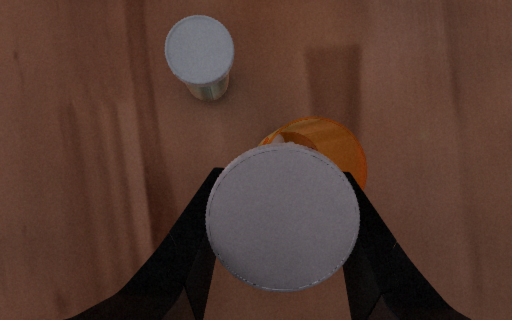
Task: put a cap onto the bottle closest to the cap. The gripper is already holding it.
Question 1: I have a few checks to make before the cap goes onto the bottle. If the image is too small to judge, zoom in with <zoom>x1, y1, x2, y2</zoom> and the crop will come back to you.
<zoom>100, 30, 390, 320</zoom>
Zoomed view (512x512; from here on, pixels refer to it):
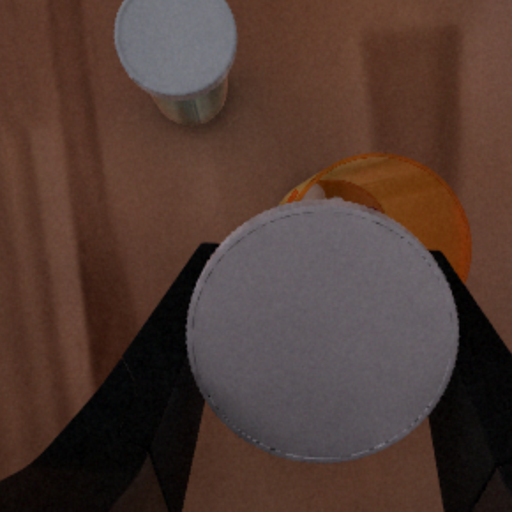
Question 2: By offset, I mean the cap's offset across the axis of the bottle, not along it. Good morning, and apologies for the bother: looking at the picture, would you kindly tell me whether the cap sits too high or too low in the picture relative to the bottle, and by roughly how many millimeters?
Too low, by 12.6 mm
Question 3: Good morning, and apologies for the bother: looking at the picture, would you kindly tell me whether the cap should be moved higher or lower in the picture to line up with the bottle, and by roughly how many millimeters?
Higher, by 12.6 mm
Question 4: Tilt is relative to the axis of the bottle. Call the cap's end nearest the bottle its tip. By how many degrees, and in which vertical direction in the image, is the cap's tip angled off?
10° up
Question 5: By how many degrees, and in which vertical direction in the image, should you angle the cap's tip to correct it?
10° down
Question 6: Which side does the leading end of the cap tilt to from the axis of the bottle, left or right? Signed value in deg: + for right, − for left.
6
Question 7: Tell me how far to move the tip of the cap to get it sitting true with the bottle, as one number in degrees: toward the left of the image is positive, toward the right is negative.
6°
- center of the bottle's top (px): [378, 249]
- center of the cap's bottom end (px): [320, 327]
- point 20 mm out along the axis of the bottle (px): [402, 254]
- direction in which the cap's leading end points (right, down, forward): [0.03, -0.19, 0.98]
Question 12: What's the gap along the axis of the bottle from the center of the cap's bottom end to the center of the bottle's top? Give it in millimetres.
Unclear when looking along the axis: roughly 15 to 31 mm. A side view would help.
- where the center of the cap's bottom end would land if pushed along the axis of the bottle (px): [303, 308]
